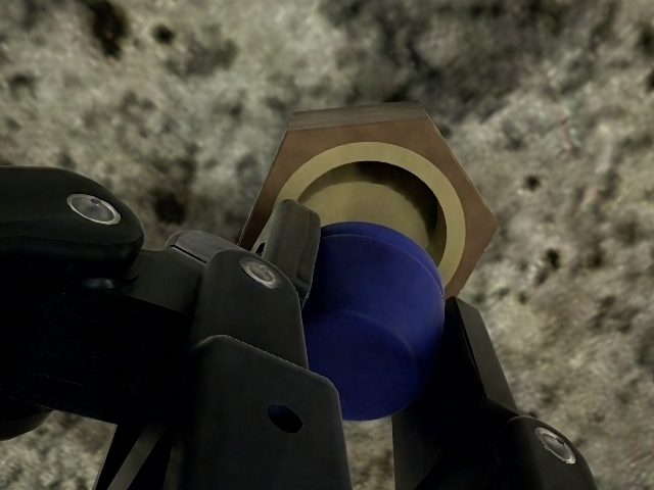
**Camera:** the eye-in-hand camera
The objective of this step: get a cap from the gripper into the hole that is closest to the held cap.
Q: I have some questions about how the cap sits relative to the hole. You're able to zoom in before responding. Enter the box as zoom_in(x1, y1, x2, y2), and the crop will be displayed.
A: zoom_in(230, 80, 620, 470)
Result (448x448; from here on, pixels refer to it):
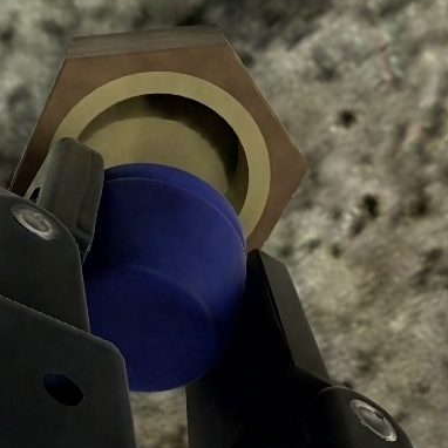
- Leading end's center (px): (154, 233)
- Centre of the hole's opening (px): (156, 182)
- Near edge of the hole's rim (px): (150, 93)
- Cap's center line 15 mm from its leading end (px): (136, 297)
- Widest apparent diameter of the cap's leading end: 182 px
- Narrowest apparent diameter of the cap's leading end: 137 px
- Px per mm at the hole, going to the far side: 5.2
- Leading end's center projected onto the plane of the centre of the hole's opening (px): (151, 202)
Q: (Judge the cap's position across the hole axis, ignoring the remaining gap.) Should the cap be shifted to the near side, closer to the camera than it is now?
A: Yes
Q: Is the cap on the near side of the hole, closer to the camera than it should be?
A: No
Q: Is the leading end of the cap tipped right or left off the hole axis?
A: Right
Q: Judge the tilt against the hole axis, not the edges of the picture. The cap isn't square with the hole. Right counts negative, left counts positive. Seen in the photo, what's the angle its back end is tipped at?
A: 13°
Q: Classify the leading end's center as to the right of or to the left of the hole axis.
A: Left
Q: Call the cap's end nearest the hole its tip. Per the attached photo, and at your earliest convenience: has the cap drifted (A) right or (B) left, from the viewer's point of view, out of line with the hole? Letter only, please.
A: B
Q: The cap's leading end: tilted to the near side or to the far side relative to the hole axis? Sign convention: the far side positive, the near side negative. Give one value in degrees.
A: -13
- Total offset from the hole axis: 4.0 mm
